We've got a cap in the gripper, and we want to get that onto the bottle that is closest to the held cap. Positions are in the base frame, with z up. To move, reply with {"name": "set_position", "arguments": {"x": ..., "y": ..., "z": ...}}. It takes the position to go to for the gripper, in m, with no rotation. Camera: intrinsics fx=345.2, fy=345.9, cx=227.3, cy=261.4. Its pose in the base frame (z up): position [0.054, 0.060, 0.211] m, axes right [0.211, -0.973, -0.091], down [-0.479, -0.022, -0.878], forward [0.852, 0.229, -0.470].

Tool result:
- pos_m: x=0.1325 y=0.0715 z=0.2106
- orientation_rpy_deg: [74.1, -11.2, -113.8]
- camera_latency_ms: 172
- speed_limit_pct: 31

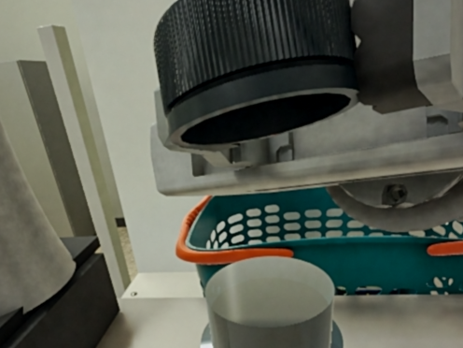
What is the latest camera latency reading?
172 ms
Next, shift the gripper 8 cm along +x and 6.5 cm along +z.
{"name": "set_position", "arguments": {"x": 0.2125, "y": 0.0715, "z": 0.2756}}
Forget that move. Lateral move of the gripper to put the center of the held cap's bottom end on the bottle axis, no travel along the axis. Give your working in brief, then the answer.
Now at x=0.1325 y=0.0715 z=0.2106
Move by x=-0.0018 y=0.0001 z=0.0000
x: 0.1325 - 0.0018 = 0.1307
y: 0.0715 + 0.0001 = 0.0716
z: 0.2106 + 0.0000 = 0.2106
So: {"name": "set_position", "arguments": {"x": 0.1307, "y": 0.0716, "z": 0.2106}}
